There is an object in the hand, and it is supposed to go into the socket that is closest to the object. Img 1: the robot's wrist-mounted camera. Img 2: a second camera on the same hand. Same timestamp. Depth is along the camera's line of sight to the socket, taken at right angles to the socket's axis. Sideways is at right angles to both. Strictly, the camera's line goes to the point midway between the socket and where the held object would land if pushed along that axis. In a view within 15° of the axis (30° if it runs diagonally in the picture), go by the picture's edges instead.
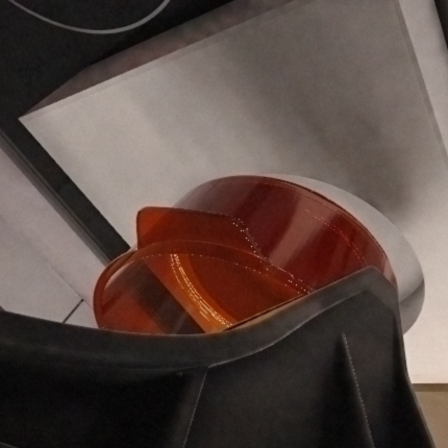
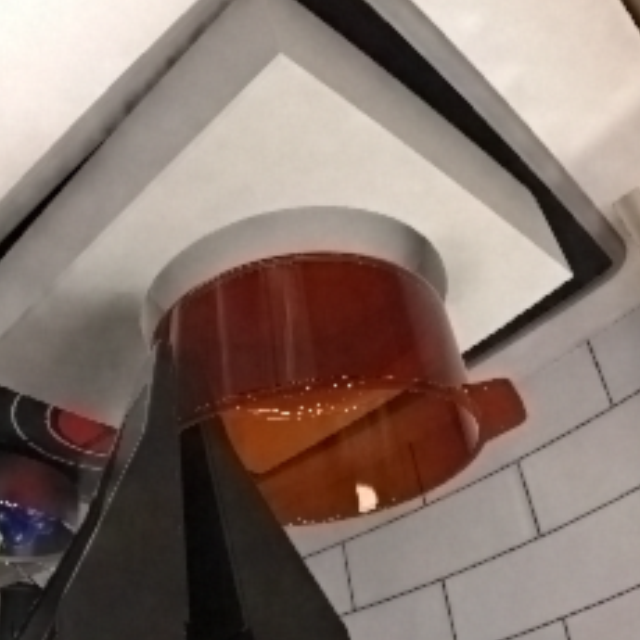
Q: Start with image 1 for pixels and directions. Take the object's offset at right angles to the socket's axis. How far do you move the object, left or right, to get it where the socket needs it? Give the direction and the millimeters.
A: 7 mm right
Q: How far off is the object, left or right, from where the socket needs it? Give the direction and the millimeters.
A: 7 mm left
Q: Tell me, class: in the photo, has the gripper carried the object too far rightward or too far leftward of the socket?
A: It has carried it too far leftward.
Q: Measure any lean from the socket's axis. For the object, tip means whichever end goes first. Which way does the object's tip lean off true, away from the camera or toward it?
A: Away
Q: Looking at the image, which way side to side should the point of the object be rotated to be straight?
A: Left
